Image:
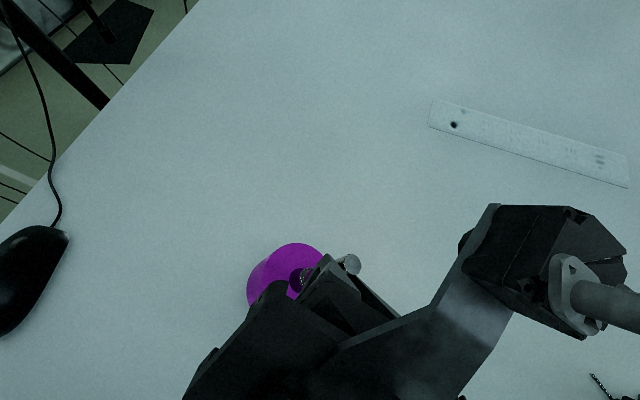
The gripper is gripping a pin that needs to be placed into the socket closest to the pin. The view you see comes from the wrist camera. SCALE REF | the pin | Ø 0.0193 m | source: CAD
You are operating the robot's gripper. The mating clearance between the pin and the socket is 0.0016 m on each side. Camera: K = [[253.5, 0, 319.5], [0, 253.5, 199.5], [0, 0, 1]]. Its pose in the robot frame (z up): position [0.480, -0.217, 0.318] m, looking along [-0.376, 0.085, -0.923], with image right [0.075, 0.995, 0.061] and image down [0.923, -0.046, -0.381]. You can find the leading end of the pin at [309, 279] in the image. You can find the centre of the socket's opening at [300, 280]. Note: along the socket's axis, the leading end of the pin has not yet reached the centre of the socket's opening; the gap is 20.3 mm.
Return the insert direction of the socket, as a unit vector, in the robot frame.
[0.05, -0.42, -0.90]
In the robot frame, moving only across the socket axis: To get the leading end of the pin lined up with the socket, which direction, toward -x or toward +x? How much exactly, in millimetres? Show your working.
Move toward the bottom of the picture ≈ -1.7 mm, along [0.96, 0.28, -0.08]
Move away from the viewer ≈ 1.7 mm, along [-0.29, 0.86, -0.42]
x: -1.7 × 0.96 + 1.7 × -0.29 = -2.1 mm
=> -x, 2.1 mm
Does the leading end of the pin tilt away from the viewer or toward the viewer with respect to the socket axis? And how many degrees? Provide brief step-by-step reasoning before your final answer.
If it were straight, the pin would be seen about 28° from end-on
It's seen about 27° from end-on
Its back end leans 28 - 27 = 1° toward the viewer, so its leading end points away from the viewer
=> Away, 1°
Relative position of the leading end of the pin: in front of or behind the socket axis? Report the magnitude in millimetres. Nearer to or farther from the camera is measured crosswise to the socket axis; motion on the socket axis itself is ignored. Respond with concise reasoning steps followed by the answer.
Leading end at [309, 279], socket at [300, 280]
Gap along the axis ≈ 20.3 mm
Pushed straight in, it lands at [299, 283]
Its miss has a component of 1.7 px toward the viewer
Scale that way ≈ 1.0 px/mm
Offset = 1.7 / 1.0 = 1.7 mm
=> In front, 1.7 mm
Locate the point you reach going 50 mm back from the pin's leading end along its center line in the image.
[340, 268]
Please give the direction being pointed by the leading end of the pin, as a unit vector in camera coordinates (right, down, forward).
[-0.47, 0.40, 0.79]
